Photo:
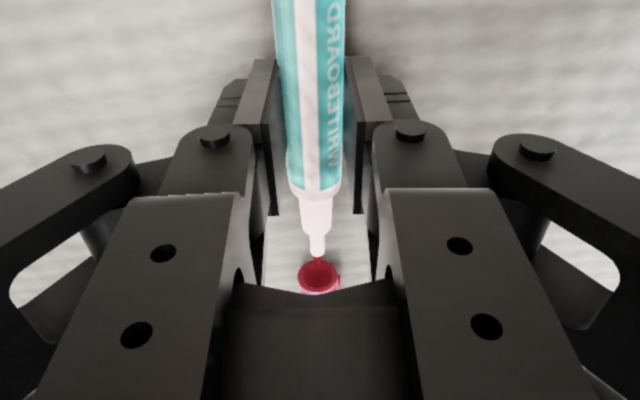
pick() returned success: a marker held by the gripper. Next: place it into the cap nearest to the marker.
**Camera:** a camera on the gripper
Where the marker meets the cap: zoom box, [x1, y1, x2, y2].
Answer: [260, 200, 390, 330]
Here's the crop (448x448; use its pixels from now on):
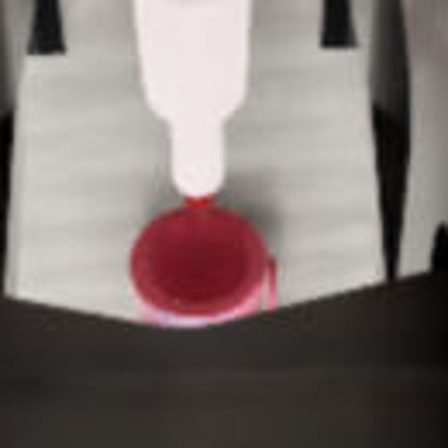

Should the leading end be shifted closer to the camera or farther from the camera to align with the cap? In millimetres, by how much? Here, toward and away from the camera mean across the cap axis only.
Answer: closer, 1.7 mm

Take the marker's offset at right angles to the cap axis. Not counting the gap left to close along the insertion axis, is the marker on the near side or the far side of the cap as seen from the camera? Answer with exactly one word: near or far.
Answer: far

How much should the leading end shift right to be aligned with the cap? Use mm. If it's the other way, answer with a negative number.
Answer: -0.4

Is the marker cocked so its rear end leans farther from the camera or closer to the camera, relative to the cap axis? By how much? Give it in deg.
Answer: closer, 0.3 degrees

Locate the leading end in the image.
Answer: [199, 205]

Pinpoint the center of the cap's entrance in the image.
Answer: [198, 258]

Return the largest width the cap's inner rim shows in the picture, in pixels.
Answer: 104 px

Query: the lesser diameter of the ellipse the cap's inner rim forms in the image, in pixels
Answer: 85 px

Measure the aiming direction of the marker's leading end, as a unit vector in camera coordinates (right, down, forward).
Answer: [0.02, 0.73, 0.69]

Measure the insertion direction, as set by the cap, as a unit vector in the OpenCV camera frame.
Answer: [0.03, 0.73, 0.68]

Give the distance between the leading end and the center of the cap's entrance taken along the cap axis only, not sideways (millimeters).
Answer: 7.2 mm

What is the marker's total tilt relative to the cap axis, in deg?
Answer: 0.6 degrees
